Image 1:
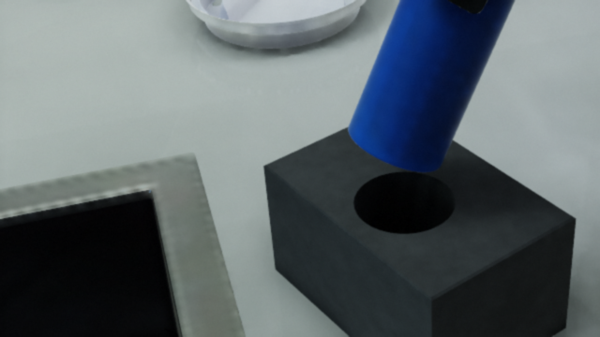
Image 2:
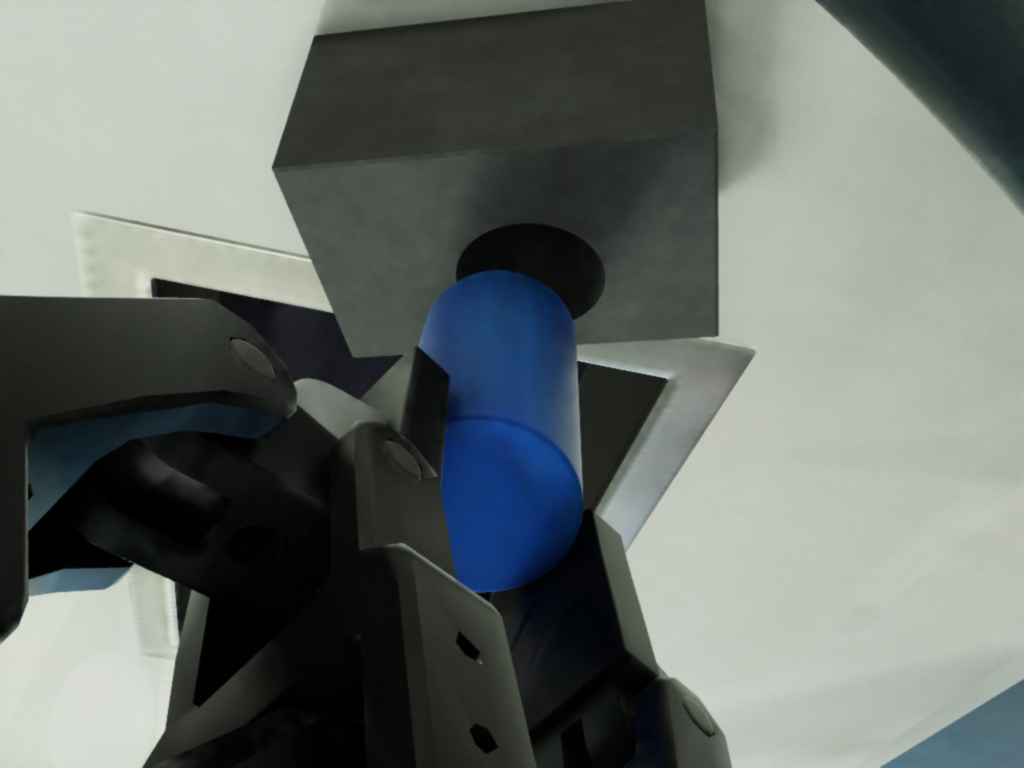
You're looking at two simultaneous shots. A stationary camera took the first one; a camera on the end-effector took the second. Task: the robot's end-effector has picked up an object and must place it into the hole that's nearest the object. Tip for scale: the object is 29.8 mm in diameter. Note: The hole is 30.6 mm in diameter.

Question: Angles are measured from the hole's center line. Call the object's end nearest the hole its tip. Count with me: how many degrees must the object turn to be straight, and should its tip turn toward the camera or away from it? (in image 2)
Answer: 26 degrees, toward the camera.
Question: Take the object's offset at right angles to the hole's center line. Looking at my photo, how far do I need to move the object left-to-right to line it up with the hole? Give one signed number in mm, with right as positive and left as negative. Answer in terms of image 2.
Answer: +5 mm
